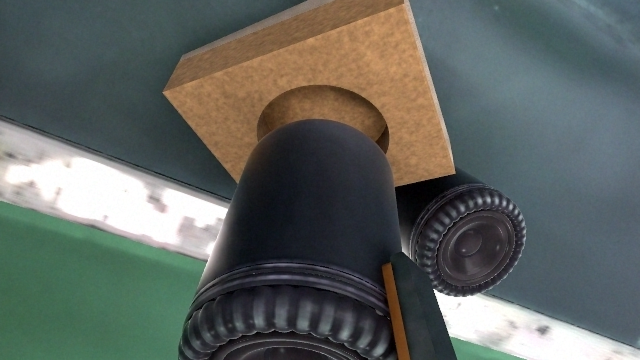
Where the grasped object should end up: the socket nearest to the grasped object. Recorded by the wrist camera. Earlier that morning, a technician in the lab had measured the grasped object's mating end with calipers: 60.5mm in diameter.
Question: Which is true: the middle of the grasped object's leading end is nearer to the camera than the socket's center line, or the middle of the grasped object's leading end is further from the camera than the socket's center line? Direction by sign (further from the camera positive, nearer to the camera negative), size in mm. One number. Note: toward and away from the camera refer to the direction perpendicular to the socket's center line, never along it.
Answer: -4
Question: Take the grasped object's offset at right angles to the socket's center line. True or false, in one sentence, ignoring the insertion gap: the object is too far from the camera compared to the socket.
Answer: False, it is not too far from the camera.
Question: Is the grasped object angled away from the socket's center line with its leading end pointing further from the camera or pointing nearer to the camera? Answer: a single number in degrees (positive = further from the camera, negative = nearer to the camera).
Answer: 10.5
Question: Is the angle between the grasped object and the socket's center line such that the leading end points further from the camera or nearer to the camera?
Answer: further
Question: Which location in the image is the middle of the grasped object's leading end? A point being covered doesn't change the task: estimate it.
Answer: (319, 179)
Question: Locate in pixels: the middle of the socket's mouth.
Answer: (322, 140)
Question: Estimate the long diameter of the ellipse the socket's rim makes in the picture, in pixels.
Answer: 133 px
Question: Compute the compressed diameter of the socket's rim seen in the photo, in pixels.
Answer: 99 px
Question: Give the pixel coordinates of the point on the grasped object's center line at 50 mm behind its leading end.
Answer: (307, 272)
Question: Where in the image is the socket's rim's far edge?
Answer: (317, 184)
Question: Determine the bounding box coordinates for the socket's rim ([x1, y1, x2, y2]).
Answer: [256, 85, 389, 184]
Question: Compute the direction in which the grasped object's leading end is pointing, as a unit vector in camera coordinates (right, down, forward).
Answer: [0.08, -0.60, 0.80]
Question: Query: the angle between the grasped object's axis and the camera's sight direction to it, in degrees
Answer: 37.1°
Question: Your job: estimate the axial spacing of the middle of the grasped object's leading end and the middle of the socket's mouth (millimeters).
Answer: 29 mm
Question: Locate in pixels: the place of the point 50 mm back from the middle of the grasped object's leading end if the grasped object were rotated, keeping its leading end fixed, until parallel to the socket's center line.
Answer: (307, 288)
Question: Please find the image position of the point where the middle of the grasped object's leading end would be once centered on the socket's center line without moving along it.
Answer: (317, 186)
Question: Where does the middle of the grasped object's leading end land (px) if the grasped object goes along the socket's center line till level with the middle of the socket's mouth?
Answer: (324, 133)
